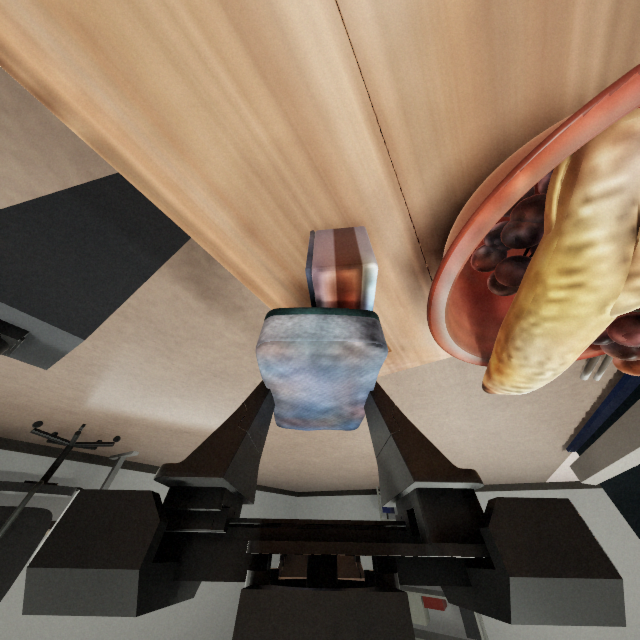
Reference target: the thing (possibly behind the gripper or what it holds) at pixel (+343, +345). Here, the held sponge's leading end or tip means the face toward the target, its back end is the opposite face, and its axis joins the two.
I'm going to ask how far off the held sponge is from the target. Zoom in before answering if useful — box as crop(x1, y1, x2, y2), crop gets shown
crop(160, 220, 380, 440)
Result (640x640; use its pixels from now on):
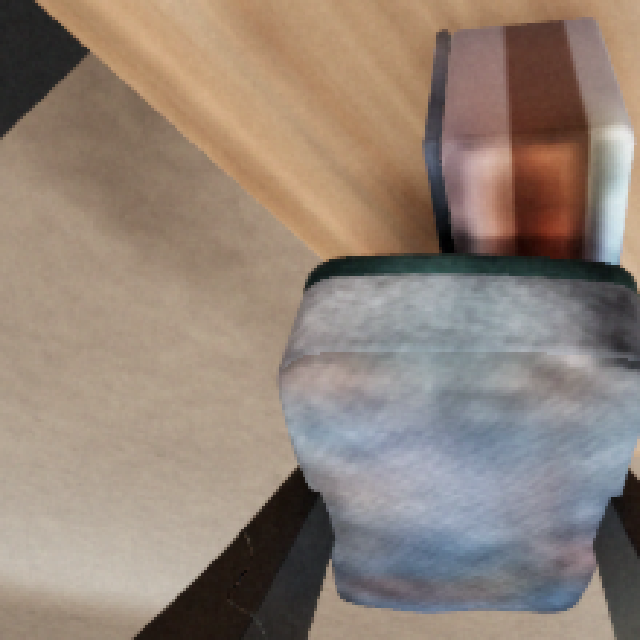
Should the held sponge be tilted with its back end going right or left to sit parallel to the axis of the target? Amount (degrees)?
1° left
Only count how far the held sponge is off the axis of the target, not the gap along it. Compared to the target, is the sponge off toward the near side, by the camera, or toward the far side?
Toward the far side, 2.4 mm.
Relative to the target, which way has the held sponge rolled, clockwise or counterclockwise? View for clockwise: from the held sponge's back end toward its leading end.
Clockwise
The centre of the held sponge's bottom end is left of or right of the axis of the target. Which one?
Left
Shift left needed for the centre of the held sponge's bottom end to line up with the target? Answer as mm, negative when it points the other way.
-17.9
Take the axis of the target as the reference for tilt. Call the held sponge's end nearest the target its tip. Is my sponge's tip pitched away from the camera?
Yes.
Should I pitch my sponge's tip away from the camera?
No.
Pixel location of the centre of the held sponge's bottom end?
(465, 418)
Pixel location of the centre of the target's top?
(534, 365)
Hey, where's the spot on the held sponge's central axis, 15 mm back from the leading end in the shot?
(464, 471)
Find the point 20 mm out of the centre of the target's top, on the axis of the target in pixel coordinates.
(539, 431)
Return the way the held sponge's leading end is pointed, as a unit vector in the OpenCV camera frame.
[0.01, -0.67, 0.74]
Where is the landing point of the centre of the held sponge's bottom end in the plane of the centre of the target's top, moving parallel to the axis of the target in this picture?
(467, 371)
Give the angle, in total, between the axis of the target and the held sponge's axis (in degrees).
3
